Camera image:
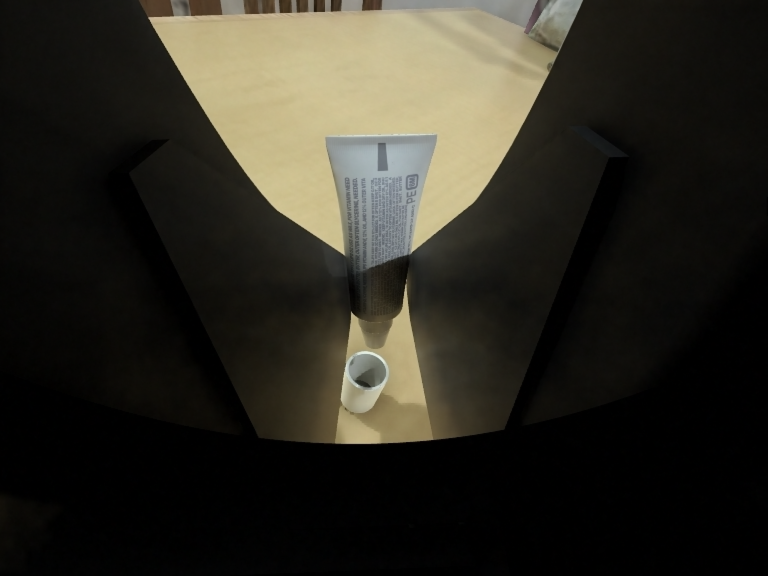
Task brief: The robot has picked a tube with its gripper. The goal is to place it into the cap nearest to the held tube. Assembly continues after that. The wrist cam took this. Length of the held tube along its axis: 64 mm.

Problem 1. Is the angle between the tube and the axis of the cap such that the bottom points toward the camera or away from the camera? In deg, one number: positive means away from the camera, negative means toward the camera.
-6
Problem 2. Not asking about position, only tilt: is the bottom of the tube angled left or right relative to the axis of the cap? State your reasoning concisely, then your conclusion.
Bottom at [374, 342]
50 mm back along its center line: [380, 195]
If it were straight, that would be at [421, 216]
The difference has a component of 48.0 px left
At about 4.29 px/mm, that's 48.0 / 4.29 = 11.2 mm
Its rear end leans asin(11.2 / 50) = 13° that way, so its bottom points right
Answer: right
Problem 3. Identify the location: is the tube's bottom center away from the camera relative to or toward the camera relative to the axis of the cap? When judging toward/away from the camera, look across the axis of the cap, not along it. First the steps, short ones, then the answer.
Bottom at [374, 342], cap at [367, 370]
Gap along the axis ≈ 12.7 mm
Pushed straight in, it lands at [367, 363]
Its miss has a component of 6.0 px away from the camera
Scale that way ≈ 2.51 px/mm
Offset = 6.0 / 2.51 = 2.4 mm
Answer: away
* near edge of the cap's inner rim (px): [361, 386]
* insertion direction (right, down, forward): [-0.23, 0.67, 0.71]
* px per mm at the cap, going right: 3.0
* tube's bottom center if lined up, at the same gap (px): [375, 349]
